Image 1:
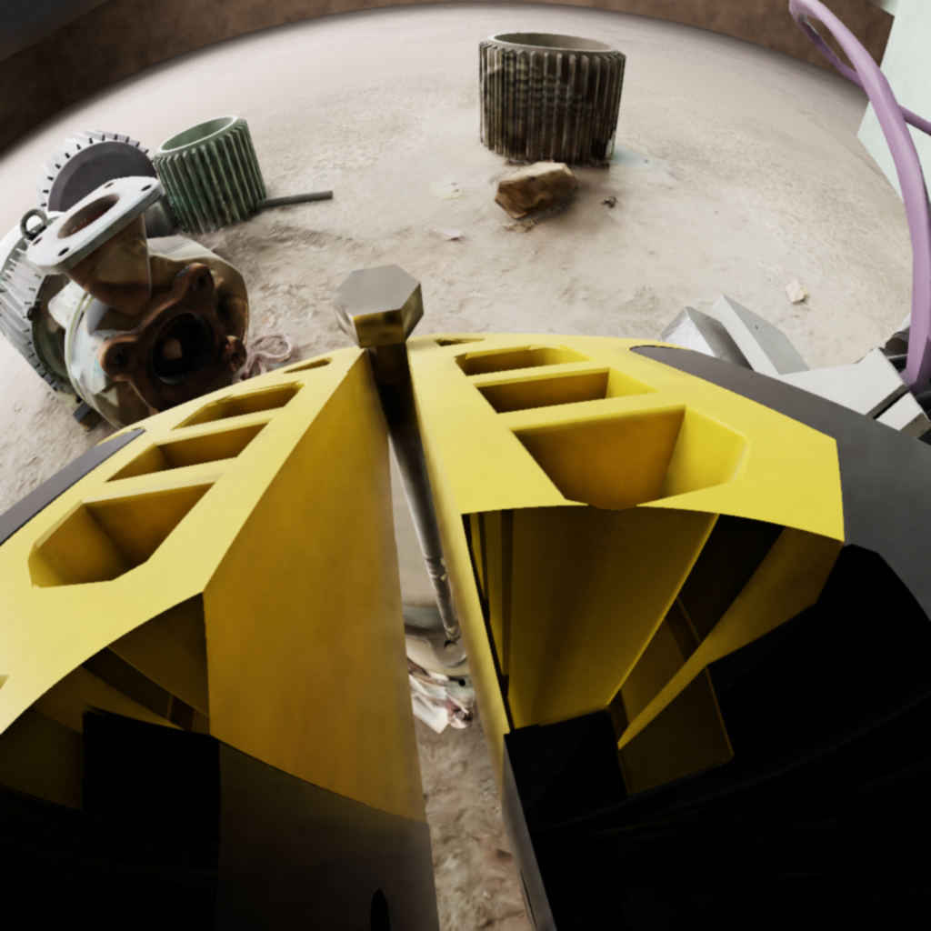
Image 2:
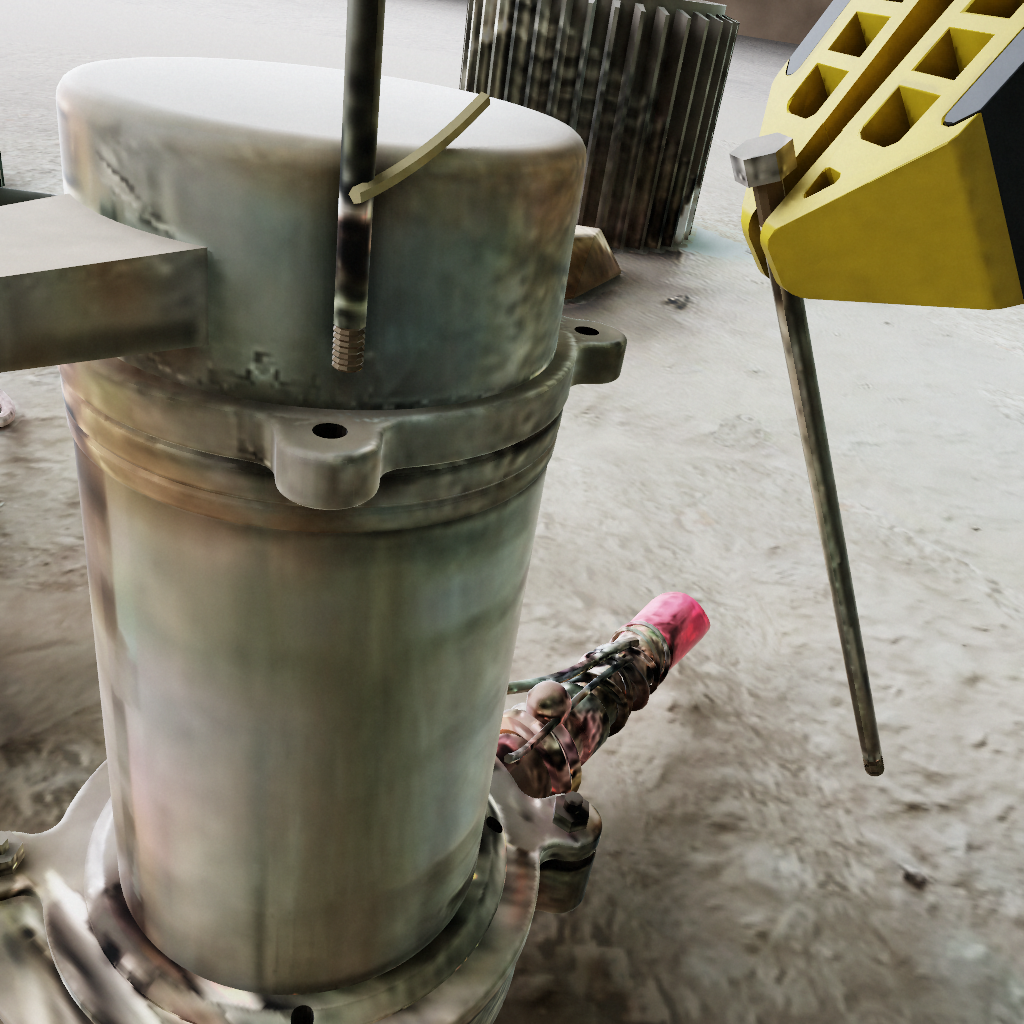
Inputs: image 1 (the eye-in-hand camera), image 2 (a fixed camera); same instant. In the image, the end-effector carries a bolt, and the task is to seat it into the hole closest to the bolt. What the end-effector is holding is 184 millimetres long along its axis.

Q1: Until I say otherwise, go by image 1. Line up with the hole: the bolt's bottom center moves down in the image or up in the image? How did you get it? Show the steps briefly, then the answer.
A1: Bottom at (453, 636), hole at (450, 645)
Gap along the axis ≈ 10.8 mm
Pushed straight in, it lands at (455, 640)
Its miss has a component of 4.8 px up in the image
Scale that way ≈ 2.03 px/mm
Offset = 4.8 / 2.03 = 2.4 mm
Final answer: down
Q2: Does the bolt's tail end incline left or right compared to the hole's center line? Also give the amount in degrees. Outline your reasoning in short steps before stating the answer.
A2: Bottom at (453, 636)
50 mm back along its center line: (446, 607)
If it were straight, that would be at (446, 609)
The difference has a component of 0.5 px left
At about 2.8 px/mm, that's 0.5 / 2.8 = 0.2 mm
Its tail end leans asin(0.2 / 50) = 0° that way
Final answer: 0 deg
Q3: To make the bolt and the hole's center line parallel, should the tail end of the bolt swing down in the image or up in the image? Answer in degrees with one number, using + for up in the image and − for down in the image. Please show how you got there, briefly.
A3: Bottom at (453, 636)
50 mm back along its center line: (446, 607)
If it were straight, that would be at (446, 609)
The difference has a component of 1.7 px up in the image
At about 2.68 px/mm, that's 1.7 / 2.68 = 0.6 mm
Its tail end leans asin(0.6 / 50) = 1° that way, so its bottom points down in the image
Final answer: -1
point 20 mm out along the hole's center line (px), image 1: (447, 637)
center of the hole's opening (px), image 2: (329, 430)
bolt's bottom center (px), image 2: (347, 367)
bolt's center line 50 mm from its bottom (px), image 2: (364, 32)
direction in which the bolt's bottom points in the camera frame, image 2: [-0.13, 0.86, 0.50]
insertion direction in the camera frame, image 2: [-0.14, 0.85, 0.51]
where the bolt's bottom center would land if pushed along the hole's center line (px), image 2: (344, 426)
